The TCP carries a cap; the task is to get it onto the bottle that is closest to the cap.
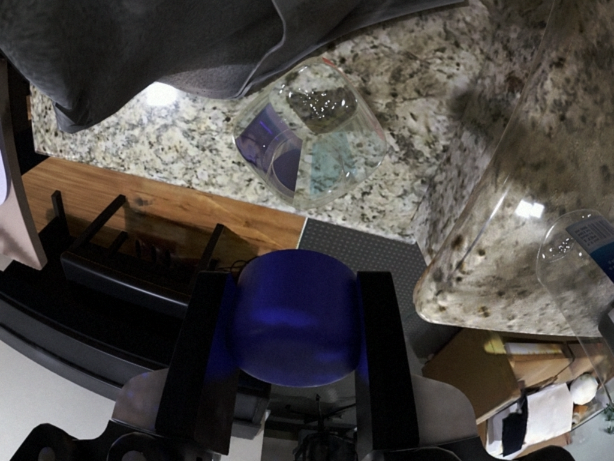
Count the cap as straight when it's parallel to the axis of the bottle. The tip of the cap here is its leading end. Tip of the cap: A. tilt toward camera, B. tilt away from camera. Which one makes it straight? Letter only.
B

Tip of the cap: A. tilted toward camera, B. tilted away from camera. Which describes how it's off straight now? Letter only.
A

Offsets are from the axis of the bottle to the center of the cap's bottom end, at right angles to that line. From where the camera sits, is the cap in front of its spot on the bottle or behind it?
behind

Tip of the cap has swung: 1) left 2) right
2
